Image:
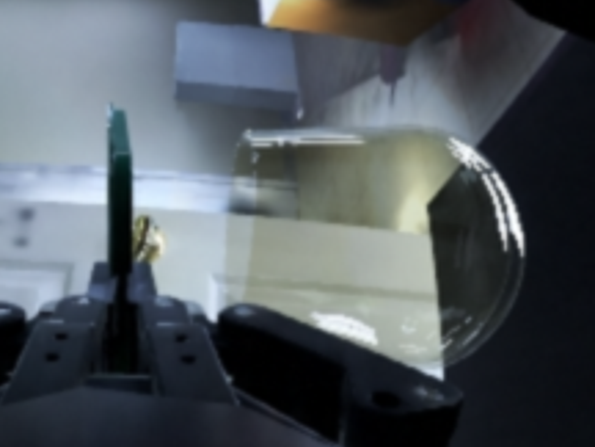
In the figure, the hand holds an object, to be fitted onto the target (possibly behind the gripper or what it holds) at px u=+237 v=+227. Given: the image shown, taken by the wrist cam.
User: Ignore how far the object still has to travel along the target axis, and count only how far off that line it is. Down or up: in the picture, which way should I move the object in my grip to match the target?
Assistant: up

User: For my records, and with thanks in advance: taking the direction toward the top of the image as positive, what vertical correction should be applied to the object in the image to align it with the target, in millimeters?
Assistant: +9.8 mm

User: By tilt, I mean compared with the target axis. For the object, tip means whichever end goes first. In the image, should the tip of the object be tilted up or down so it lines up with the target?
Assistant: down

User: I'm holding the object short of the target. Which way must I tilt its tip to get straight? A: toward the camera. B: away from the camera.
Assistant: A

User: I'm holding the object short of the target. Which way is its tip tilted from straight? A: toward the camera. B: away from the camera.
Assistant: B

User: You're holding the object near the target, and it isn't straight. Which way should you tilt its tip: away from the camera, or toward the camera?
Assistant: toward
